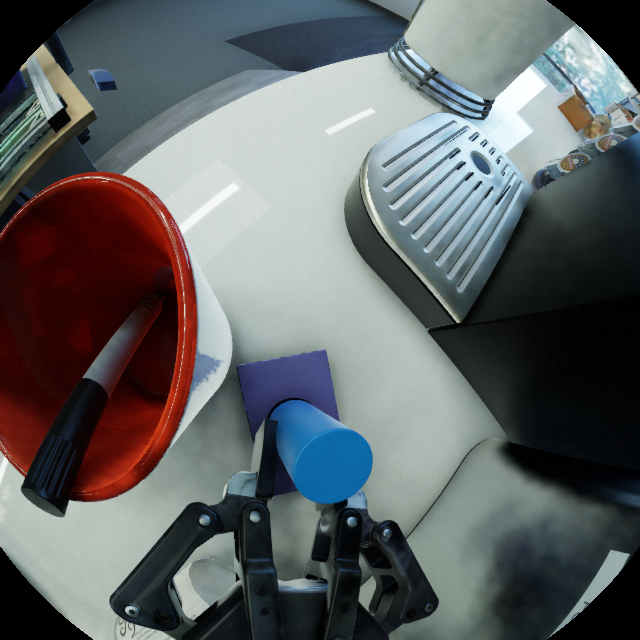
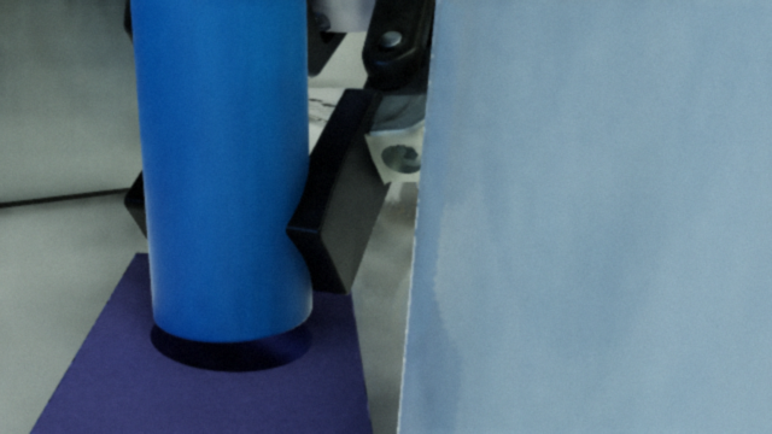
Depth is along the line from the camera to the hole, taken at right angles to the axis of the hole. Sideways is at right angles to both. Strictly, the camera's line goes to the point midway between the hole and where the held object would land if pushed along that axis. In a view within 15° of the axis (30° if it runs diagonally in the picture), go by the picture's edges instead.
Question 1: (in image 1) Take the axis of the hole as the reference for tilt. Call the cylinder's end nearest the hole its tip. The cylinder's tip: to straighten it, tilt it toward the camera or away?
Away, by 3°.
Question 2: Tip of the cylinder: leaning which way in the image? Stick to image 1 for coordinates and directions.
Left
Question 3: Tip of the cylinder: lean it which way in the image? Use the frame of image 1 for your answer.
Right
